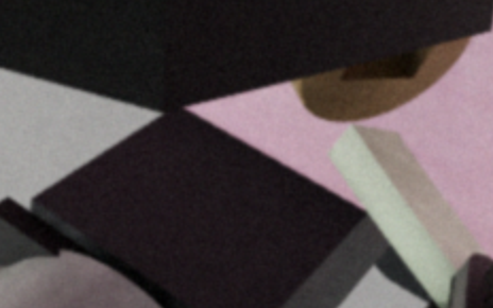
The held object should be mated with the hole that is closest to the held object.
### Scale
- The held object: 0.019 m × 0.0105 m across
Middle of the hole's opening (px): [391, 57]
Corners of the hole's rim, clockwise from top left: [366, 33], [442, 33], [413, 77], [338, 80]
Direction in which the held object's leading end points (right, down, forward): [-0.56, -0.74, 0.38]
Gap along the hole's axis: 1.57 cm
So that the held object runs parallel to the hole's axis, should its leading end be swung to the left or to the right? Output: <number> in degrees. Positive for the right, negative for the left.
+7
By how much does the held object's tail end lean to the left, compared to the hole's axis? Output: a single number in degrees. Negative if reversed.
-7
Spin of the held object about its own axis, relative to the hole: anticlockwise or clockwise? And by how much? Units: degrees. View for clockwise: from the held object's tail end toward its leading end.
Clockwise, 18 degrees
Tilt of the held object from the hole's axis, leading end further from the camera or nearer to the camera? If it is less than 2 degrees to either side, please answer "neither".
neither
